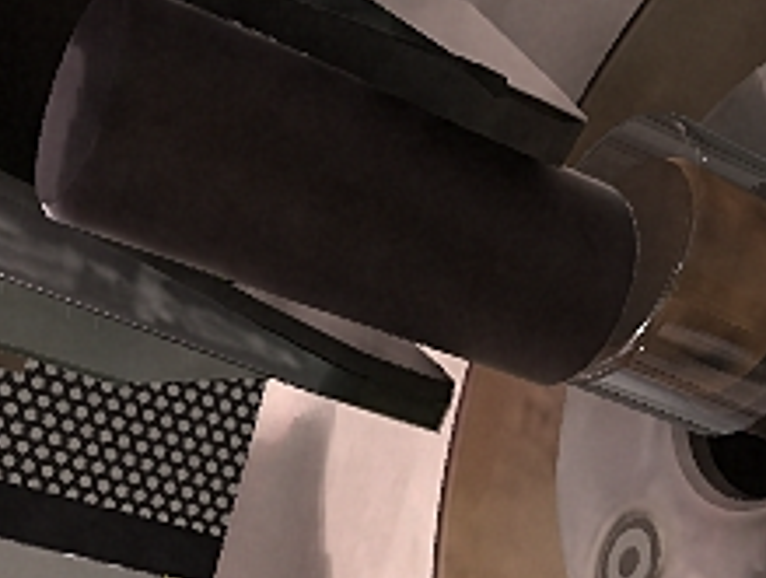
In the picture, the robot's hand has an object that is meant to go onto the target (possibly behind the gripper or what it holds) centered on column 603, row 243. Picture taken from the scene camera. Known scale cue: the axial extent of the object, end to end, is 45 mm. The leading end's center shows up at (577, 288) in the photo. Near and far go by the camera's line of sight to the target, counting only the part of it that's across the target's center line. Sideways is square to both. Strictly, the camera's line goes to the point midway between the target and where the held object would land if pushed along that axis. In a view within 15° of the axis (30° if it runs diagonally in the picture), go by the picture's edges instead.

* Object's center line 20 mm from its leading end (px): (376, 211)
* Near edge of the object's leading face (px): (628, 312)
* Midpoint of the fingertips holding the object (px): (382, 221)
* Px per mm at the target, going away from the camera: 6.0
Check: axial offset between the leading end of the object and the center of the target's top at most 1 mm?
Yes
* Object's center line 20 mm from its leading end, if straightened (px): (378, 206)
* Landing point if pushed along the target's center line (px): (582, 290)
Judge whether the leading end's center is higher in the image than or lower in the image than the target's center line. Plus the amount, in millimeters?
4 mm lower
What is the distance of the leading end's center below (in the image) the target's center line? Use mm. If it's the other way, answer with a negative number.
4
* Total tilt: 1.3°
